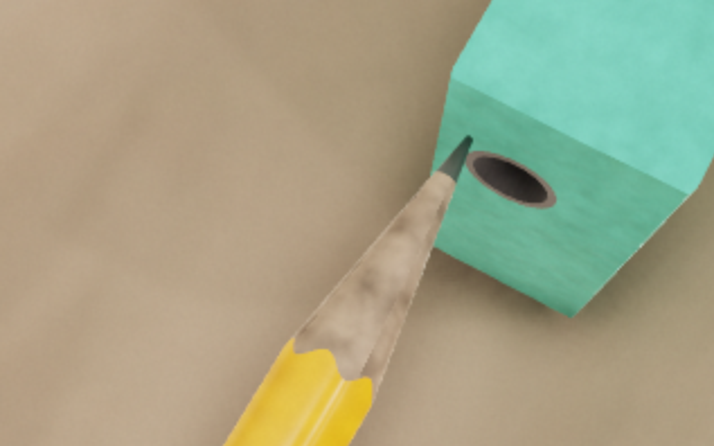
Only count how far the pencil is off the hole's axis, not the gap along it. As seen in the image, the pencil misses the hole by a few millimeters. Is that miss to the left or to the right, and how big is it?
To the left, 4.1 mm

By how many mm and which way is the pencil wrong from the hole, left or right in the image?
4.1 mm left

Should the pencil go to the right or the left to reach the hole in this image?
The right

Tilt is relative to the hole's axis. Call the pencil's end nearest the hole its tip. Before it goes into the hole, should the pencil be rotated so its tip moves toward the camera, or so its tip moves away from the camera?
It should be rotated so its tip moves toward the camera.

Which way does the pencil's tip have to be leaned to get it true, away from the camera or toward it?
Toward

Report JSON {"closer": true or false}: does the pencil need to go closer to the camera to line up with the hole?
{"closer": false}

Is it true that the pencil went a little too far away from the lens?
No

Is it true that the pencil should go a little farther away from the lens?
Yes
